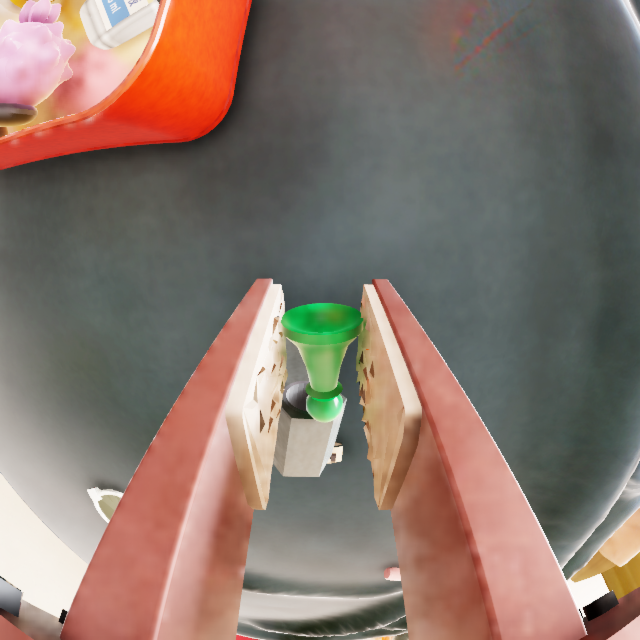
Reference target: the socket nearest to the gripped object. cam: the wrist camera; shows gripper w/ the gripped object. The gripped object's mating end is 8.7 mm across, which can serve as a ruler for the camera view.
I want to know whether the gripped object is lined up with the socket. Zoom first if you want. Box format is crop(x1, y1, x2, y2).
crop(200, 230, 440, 470)
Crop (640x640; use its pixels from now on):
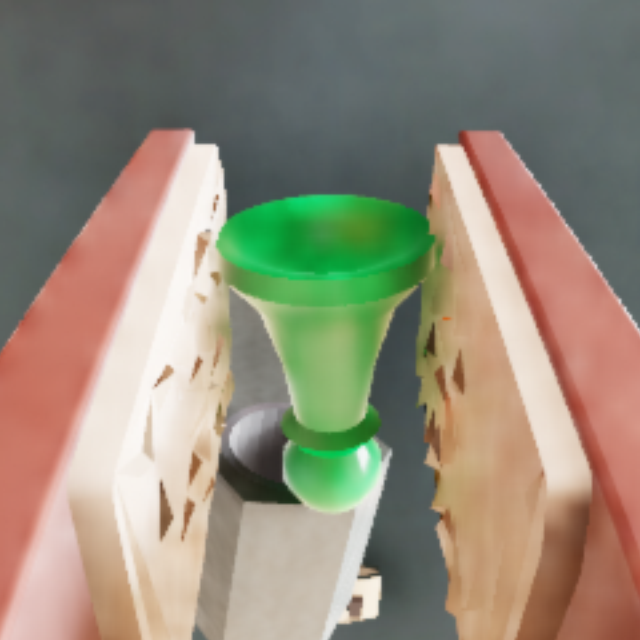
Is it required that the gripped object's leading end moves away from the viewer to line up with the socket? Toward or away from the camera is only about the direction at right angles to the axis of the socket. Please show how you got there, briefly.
Leading end at [332, 499], socket at [291, 444]
Gap along the axis ≈ 0.1 mm
Pushed straight in, it lands at [332, 499]
Its miss has a component of 45.7 px toward the viewer
Scale that way ≈ 6.58 px/mm
Offset = 45.7 / 6.58 = 6.9 mm
Final answer: Yes
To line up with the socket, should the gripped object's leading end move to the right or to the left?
Left
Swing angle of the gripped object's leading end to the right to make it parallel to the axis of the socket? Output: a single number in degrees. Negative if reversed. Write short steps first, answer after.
Leading end at [332, 499]
20 mm back along its center line: [327, 305]
If it were straight, that would be at [375, 310]
The difference has a component of 48.2 px to the left
At about 12.6 px/mm, that's 48.2 / 12.6 = 3.8 mm
Its rear end leans asin(3.8 / 20) = 11° that way, so its leading end points to the right
Final answer: -11
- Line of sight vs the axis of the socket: 52°
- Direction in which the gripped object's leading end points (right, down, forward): [0.03, 0.92, 0.39]
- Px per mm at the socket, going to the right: 10.2
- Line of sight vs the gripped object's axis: 50°
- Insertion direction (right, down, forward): [-0.16, 0.90, 0.40]
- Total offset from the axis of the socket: 8.5 mm
